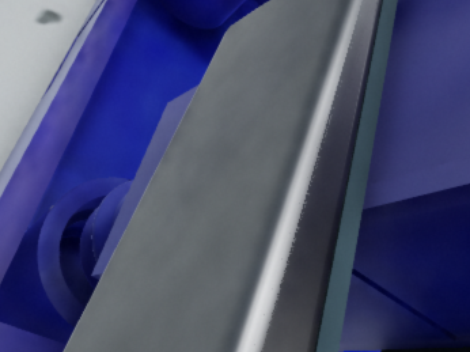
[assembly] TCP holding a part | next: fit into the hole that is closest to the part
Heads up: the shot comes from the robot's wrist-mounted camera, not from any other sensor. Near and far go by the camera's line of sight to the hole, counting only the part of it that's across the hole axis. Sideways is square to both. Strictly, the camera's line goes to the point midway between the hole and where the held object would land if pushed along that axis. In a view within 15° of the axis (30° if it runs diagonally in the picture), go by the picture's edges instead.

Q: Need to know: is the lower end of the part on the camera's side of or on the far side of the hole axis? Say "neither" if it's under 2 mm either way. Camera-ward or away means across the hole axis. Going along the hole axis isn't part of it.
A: neither

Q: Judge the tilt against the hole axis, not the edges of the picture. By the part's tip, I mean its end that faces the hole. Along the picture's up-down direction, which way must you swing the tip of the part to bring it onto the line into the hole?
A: Downward
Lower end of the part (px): [129, 249]
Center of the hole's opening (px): [124, 254]
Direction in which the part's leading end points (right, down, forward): [-0.69, 0.29, 0.67]
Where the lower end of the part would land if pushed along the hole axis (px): [122, 254]
